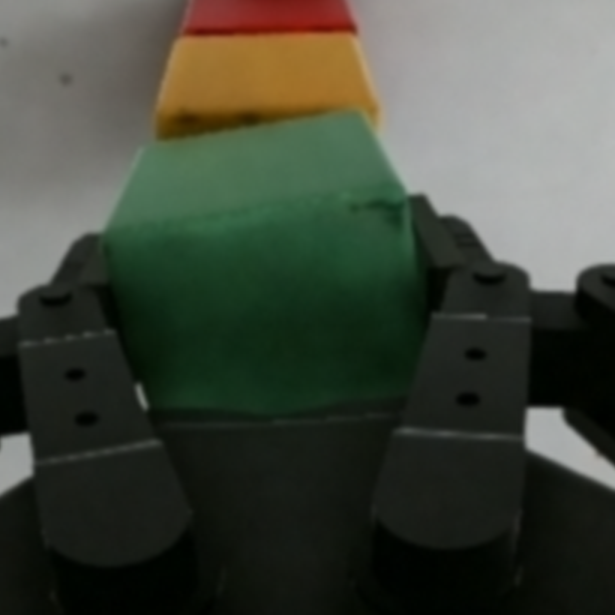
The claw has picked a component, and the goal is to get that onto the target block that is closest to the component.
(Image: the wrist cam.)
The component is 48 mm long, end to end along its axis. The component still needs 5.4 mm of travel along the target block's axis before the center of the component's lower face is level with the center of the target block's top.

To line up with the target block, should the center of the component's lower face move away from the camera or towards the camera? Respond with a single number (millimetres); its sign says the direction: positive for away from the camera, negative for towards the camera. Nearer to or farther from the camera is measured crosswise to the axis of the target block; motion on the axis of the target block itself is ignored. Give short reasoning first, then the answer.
Leading end at (271, 229), target block at (270, 207)
Gap along the axis ≈ 5.4 mm
Pushed straight on, it lands at (270, 216)
Its miss has a component of 8.4 px away from the camera
Scale that way ≈ 3.87 px/mm
Offset = 8.4 / 3.87 = 2.2 mm
=> -2.2

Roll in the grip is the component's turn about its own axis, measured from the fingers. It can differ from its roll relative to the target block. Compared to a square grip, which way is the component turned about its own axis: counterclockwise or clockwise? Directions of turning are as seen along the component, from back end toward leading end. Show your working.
Across its leading end, its midline runs from (163, 246) to (380, 210)
Square in the fingers, that would run from (161, 234) to (380, 223)
So it's rolled about 7° counterclockwise
=> counterclockwise

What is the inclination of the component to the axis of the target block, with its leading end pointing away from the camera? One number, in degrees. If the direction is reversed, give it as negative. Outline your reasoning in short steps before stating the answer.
Leading end at (271, 229)
30 mm back along its center line: (274, 296)
If it were straight, that would be at (274, 320)
The difference has a component of 22.3 px towards the camera
At about 4.27 px/mm, that's 22.3 / 4.27 = 5.2 mm
Its back end leans asin(5.2 / 30) = 10° that way, so its leading end points away from the camera
=> 10

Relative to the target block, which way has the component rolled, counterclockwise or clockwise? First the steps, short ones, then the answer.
Across its leading end, its midline runs from (163, 246) to (380, 210)
Matched to the target block, that would run from (160, 232) to (380, 224)
So it's rolled about 8° counterclockwise
=> counterclockwise
